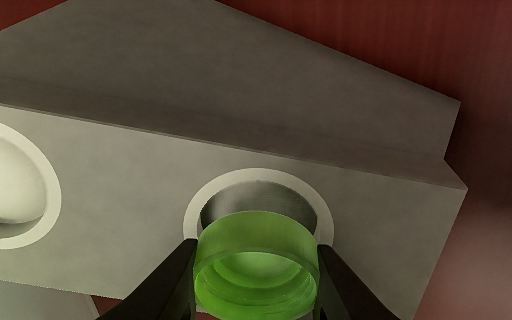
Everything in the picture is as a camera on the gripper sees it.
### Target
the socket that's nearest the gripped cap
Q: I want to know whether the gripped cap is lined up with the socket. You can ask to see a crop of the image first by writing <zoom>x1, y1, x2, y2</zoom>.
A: <zoom>160, 110, 370, 320</zoom>
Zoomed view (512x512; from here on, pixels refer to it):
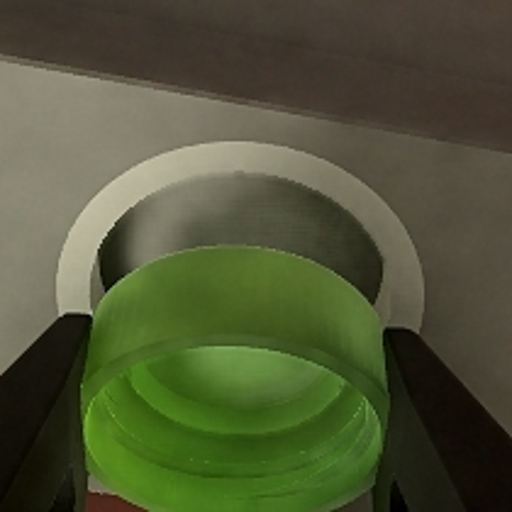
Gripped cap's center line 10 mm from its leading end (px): [235, 418]
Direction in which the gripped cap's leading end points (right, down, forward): [0.02, -0.62, 0.78]

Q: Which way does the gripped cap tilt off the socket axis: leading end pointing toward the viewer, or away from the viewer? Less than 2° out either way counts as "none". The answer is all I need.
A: Toward
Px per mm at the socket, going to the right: 9.3
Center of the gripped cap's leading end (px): [237, 338]

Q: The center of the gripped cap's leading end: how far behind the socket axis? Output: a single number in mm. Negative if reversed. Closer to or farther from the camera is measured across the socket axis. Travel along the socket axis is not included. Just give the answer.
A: 2

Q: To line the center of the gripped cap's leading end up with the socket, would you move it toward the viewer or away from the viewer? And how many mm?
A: 2 mm toward
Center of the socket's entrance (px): [240, 301]
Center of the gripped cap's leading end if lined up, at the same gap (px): [239, 325]
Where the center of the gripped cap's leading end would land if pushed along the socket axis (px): [237, 314]
